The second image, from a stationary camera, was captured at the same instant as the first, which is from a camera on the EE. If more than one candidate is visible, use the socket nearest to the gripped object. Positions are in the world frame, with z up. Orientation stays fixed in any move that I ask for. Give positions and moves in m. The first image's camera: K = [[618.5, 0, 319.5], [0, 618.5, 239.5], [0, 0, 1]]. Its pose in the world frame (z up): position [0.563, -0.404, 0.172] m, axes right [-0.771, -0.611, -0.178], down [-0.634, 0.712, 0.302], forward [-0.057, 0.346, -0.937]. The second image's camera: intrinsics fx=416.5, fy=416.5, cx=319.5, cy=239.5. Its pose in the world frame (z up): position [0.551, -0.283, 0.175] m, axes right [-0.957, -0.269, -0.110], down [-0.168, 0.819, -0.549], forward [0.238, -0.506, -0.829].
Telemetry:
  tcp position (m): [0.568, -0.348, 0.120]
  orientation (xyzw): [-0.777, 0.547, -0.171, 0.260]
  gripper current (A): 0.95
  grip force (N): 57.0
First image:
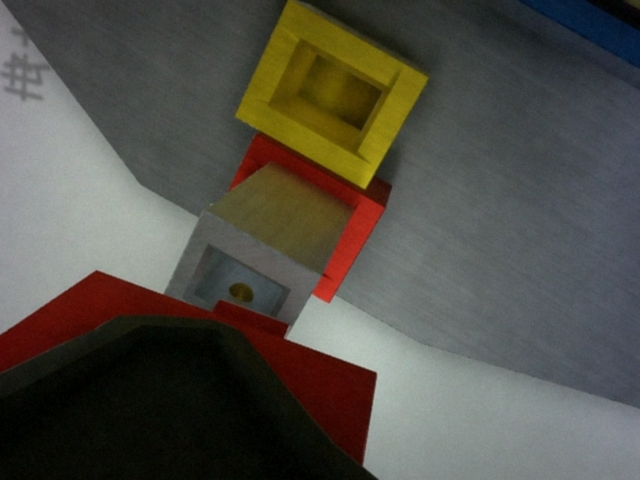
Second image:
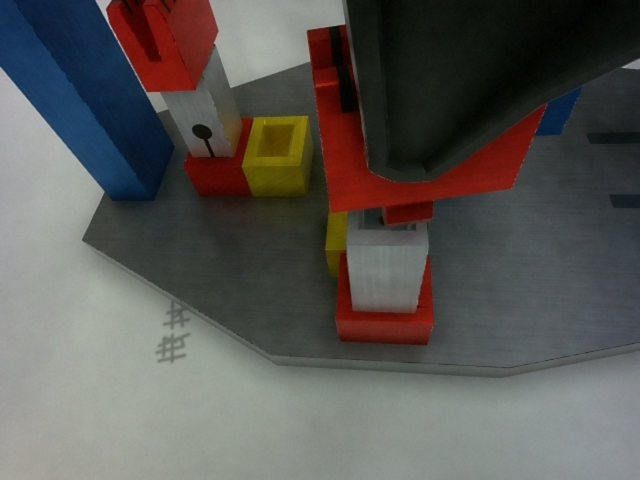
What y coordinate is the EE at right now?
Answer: -0.348 m
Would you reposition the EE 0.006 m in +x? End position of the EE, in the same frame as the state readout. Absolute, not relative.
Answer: [0.574, -0.348, 0.120]
